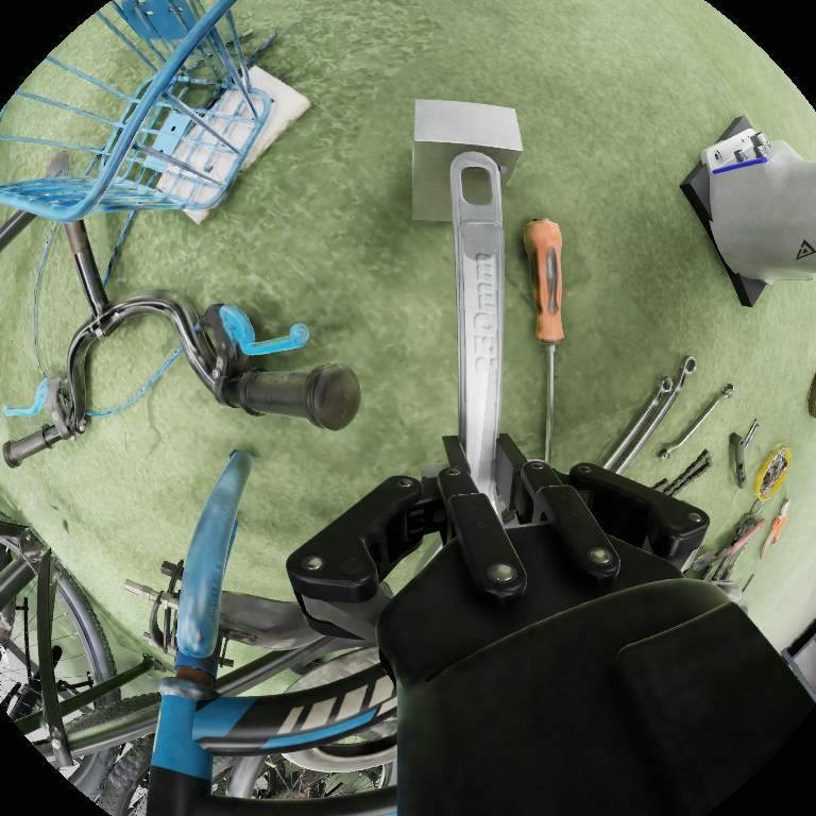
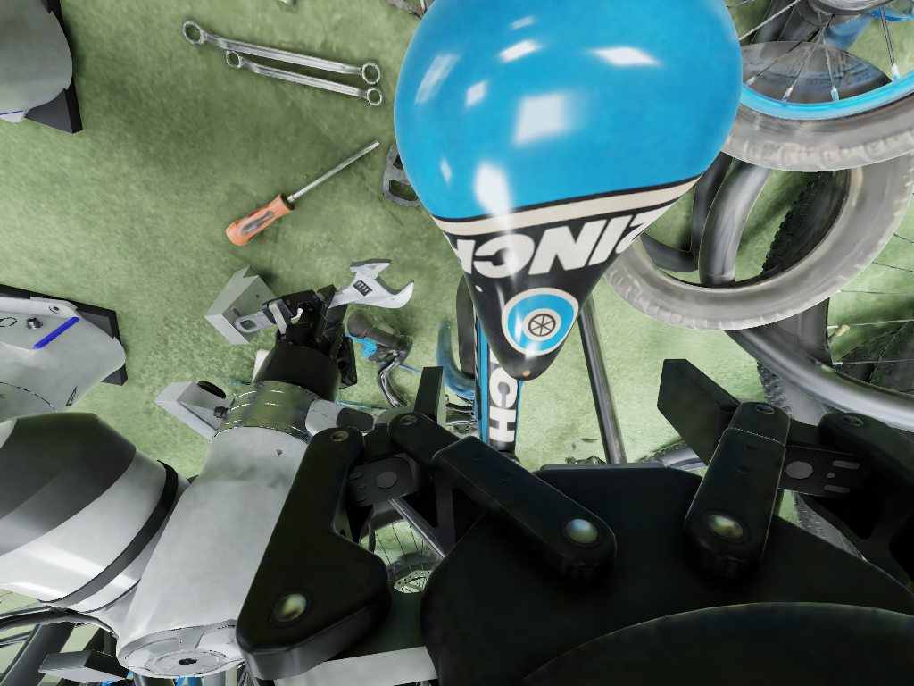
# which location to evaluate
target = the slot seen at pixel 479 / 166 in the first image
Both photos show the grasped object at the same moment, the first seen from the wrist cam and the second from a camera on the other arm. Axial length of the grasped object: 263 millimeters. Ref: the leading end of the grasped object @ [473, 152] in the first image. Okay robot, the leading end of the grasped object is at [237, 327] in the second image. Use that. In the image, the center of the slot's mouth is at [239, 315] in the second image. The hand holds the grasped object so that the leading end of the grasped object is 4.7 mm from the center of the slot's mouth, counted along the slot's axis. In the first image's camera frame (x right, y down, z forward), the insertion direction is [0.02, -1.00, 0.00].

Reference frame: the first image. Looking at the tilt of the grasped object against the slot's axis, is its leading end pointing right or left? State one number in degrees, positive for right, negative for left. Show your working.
Leading end at [473, 152]
50 mm back along its center line: [478, 243]
If it were straight, that would be at [478, 235]
The difference has a component of 1.1 px left
At about 2.2 px/mm, that's 1.1 / 2.2 = 0.5 mm
Its back end leans asin(0.5 / 50) = 1° that way, so its leading end points right
=> 1
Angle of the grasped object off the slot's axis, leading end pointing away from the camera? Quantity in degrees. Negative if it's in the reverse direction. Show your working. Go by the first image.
Leading end at [473, 152]
50 mm back along its center line: [478, 243]
If it were straight, that would be at [478, 235]
The difference has a component of 9.8 px away from the camera
At about 0.99 px/mm, that's 9.8 / 0.99 = 9.9 mm
Its back end leans asin(9.9 / 50) = 11° that way, so its leading end points towards the camera
=> -11
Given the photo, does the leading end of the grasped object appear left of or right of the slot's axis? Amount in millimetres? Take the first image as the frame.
2.6 mm left
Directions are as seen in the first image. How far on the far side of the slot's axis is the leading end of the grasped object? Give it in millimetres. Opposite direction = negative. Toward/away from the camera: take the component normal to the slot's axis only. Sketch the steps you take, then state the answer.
The first image: leading end at [473, 152], slot at [479, 166]
The second image: leading end at [237, 327], slot at [239, 315]
Let g be the gap along the axis, d the offset away from the first image's camera, and s the offset to the right in the first image
s ≈ -2.6 mm
In the first image it looks -7.6 mm out along the axis: 0.77 g + 0.64 d + 0.01 s = -7.6
In the second image it looks 15.1 mm across the axis (down is positive): -0.76 d - 0.65 s = 15.1
Solving: g = 4.8 mm, d = -17.6 mm
=> -17.6
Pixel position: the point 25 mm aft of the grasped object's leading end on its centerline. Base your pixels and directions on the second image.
[251, 323]
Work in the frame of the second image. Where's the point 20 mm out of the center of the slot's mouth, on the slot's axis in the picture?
[249, 314]
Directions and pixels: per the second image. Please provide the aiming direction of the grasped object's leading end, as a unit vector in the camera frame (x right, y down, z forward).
[-0.93, 0.20, 0.32]
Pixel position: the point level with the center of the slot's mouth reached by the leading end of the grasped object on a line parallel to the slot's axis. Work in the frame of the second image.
[235, 327]
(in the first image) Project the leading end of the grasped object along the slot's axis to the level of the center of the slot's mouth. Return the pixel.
[472, 146]
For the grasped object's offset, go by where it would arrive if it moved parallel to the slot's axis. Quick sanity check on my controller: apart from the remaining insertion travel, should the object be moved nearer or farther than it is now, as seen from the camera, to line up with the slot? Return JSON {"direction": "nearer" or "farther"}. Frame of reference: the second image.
{"direction": "farther"}
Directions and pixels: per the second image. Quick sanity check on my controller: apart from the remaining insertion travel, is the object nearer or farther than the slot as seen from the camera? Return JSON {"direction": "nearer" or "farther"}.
{"direction": "nearer"}
